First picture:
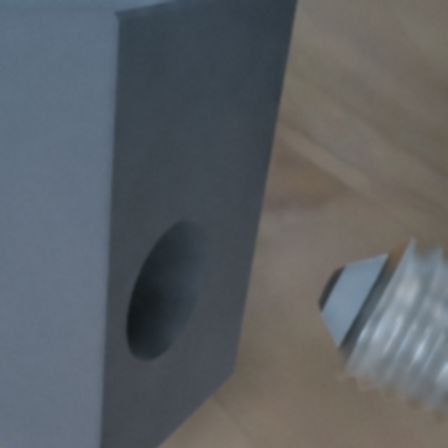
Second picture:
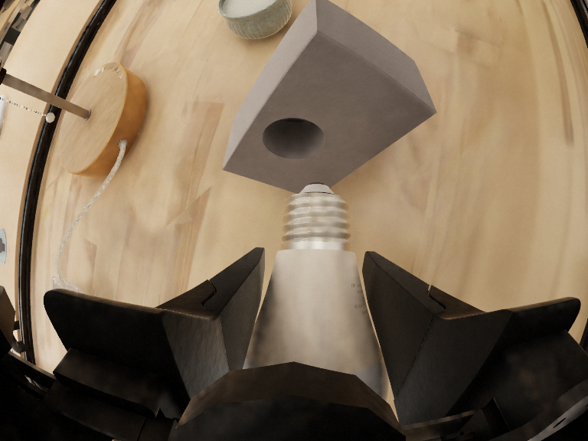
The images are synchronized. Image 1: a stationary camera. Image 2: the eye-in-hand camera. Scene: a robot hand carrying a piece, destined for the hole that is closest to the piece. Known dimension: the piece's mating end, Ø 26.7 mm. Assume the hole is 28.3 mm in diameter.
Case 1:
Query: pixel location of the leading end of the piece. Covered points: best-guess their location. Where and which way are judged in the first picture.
[325, 286]

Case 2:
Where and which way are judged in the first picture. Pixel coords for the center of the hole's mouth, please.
[169, 292]

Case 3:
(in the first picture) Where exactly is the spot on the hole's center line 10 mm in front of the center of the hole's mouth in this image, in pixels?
[219, 309]

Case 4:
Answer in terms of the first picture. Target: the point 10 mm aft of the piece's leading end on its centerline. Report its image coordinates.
[389, 311]

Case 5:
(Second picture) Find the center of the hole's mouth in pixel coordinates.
[293, 140]

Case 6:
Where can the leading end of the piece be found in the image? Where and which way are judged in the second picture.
[317, 184]

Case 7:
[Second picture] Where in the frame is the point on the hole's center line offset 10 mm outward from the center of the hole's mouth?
[292, 157]

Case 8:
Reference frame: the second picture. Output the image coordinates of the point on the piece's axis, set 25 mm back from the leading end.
[316, 246]

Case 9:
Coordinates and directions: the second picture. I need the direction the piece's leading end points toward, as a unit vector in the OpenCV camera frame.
[0.03, -0.98, 0.21]

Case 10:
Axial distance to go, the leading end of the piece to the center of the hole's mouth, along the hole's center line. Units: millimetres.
23.7 mm

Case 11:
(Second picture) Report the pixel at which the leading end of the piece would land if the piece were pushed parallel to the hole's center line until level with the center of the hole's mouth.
[316, 139]

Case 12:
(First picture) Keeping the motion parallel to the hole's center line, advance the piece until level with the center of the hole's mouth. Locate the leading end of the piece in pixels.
[195, 248]

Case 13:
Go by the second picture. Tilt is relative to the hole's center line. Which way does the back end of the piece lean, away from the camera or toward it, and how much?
Away from the camera, 12 degrees.

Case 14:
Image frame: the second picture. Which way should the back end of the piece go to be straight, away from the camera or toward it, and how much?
Toward the camera, 12 degrees.
